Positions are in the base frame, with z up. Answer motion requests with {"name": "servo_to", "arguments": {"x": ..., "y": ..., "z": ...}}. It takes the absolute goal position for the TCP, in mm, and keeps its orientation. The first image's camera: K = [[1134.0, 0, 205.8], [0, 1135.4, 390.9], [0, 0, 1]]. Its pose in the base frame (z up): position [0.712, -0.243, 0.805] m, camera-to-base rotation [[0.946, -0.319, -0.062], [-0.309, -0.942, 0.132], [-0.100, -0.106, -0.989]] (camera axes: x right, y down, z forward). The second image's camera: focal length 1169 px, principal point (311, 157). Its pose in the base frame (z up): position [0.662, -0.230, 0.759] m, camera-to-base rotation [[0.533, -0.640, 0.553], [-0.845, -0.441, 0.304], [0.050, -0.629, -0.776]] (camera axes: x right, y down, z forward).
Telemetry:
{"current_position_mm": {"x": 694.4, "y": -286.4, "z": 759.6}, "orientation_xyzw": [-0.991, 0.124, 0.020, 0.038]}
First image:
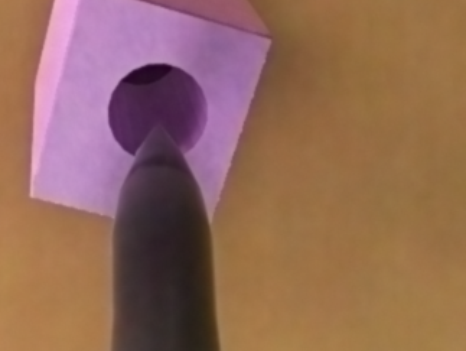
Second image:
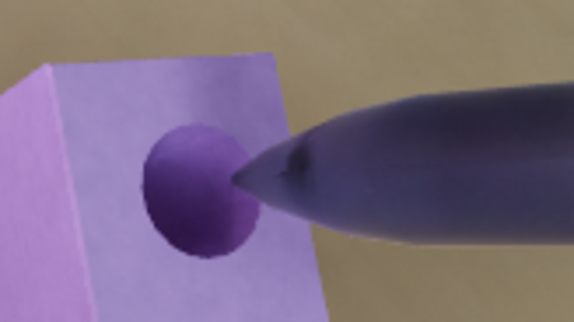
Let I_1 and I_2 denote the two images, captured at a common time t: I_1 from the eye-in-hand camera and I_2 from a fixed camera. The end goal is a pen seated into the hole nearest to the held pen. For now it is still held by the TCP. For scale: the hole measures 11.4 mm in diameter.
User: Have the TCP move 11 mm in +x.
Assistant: {"name": "servo_to", "arguments": {"x": 705.4, "y": -286.4, "z": 759.6}}

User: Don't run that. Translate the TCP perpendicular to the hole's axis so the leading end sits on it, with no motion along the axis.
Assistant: {"name": "servo_to", "arguments": {"x": 694.9, "y": -286.4, "z": 759.6}}
